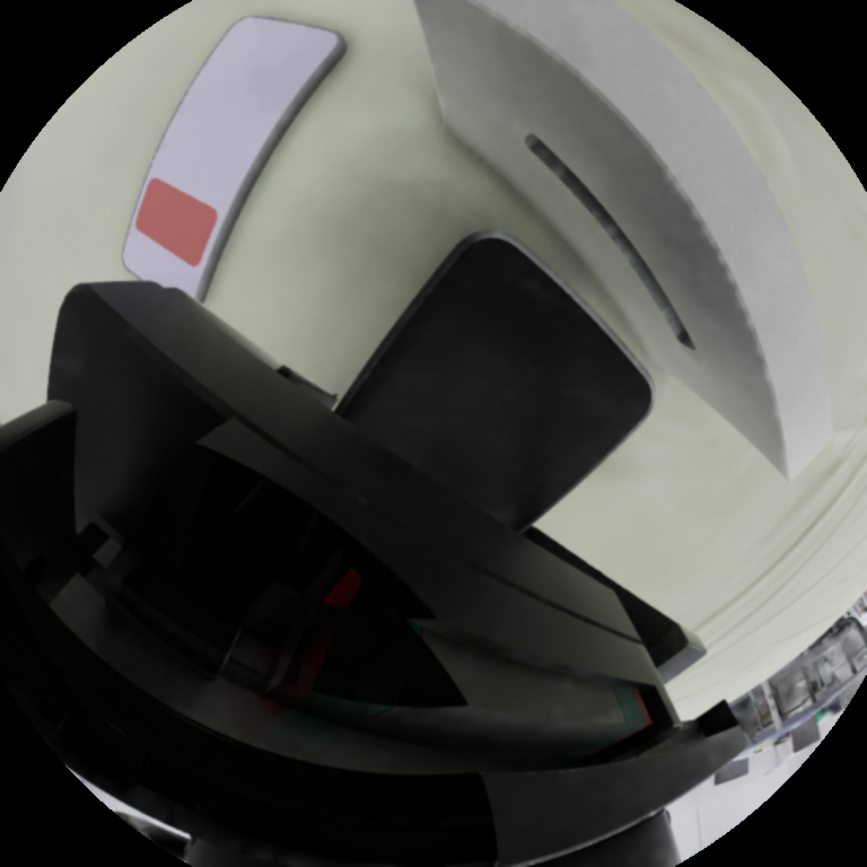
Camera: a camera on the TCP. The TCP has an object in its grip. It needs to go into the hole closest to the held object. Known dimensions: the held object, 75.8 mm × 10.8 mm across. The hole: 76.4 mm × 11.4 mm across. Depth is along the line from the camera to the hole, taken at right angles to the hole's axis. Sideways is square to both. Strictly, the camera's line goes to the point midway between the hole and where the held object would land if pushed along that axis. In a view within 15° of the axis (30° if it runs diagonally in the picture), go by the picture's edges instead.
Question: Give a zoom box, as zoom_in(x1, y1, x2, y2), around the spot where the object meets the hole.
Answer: zoom_in(320, 130, 820, 630)
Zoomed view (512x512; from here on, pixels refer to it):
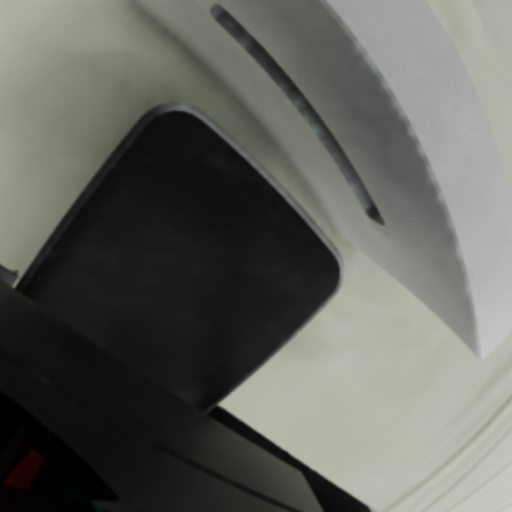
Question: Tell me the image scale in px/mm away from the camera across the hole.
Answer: 1.2
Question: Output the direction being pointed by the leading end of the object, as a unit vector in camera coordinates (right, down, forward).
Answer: [0.61, -0.69, -0.40]
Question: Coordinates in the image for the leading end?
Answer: (277, 182)
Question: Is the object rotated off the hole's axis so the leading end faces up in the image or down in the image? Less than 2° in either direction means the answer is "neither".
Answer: up
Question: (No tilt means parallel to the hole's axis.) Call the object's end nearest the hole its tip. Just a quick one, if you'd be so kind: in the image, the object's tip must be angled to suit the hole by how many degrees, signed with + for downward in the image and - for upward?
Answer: +7°
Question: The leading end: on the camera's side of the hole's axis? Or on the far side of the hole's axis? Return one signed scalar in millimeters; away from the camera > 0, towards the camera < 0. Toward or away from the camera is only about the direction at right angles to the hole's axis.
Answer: 2.1
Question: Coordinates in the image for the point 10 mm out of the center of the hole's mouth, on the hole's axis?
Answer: (285, 138)
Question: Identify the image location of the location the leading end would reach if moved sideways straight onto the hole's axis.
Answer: (260, 160)
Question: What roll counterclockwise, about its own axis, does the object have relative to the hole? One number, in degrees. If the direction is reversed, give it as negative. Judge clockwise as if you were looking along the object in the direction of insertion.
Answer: 0
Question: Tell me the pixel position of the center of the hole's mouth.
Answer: (311, 116)
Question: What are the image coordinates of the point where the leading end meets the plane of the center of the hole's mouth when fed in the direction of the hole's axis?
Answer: (327, 138)
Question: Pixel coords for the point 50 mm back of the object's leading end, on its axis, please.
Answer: (159, 310)
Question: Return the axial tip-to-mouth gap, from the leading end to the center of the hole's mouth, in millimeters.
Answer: 19.6 mm
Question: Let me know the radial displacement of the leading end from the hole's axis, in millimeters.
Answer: 7.4 mm
